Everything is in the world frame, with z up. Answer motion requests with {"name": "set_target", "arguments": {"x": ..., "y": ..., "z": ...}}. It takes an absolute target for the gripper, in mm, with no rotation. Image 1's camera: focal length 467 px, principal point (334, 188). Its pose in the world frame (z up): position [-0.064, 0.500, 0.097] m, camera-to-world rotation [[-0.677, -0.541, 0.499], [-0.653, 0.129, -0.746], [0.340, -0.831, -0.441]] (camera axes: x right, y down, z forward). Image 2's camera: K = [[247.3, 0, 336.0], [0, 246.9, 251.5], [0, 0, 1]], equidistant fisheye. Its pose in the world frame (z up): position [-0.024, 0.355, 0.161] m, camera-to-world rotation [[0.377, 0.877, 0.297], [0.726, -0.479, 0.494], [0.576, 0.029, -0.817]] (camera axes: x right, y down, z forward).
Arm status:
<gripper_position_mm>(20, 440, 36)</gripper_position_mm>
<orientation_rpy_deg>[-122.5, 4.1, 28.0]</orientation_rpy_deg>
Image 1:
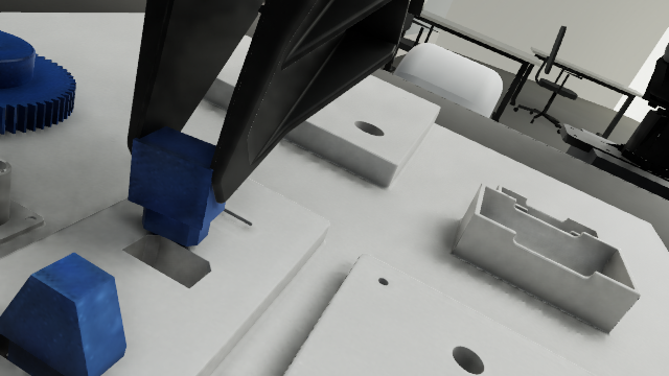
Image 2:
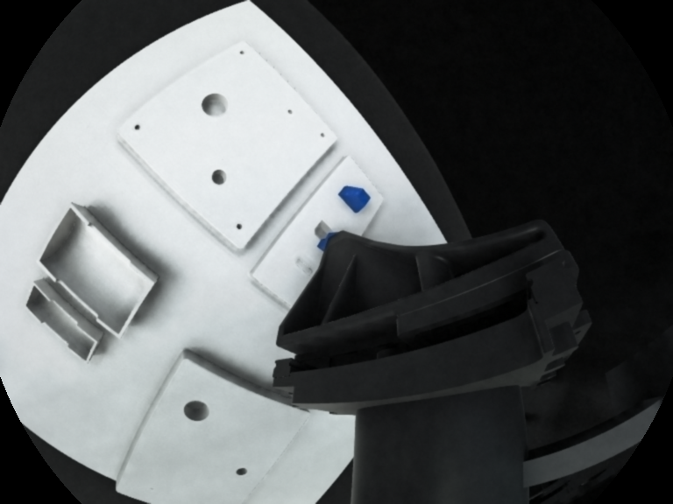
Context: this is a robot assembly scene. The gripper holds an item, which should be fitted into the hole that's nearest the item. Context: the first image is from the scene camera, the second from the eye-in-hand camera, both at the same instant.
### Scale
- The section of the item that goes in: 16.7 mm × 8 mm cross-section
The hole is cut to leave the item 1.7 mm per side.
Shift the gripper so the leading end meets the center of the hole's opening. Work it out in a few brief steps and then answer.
Now at (20, 440, 36)
Move by (-8, 5, -2)
x: 20 - 8 = 12
y: 440 + 5 = 445
z: 36 - 2 = 34
=> {"name": "set_target", "arguments": {"x": 12, "y": 445, "z": 34}}

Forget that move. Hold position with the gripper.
{"name": "set_target", "arguments": {"x": 20, "y": 440, "z": 36}}
